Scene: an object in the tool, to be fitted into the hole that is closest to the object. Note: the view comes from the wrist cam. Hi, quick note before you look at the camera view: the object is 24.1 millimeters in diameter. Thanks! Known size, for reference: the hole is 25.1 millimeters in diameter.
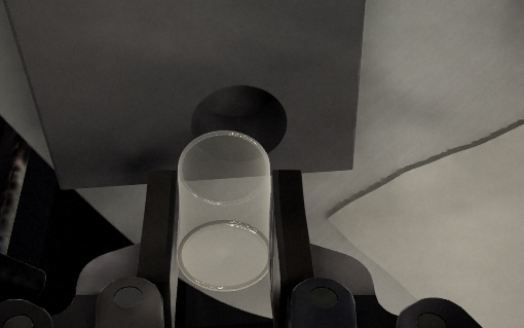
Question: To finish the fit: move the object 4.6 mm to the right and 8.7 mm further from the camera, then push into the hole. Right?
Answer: No. That move goes the wrong way. Tilt the object's back end 4.8° further from the camera, pivoting on its leading end. Move the object 4.6 mm to the right and 8.7 mm nearer to the camera. Then guide it straight in.
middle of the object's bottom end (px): (224, 168)
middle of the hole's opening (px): (239, 125)
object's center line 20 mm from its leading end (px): (224, 218)
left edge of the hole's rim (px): (190, 128)
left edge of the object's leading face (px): (178, 170)
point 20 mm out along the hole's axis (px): (242, 176)
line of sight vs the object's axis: 36.5°
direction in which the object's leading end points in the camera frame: [-0.03, -0.62, 0.78]
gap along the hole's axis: 6.7 mm
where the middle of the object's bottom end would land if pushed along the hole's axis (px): (223, 152)
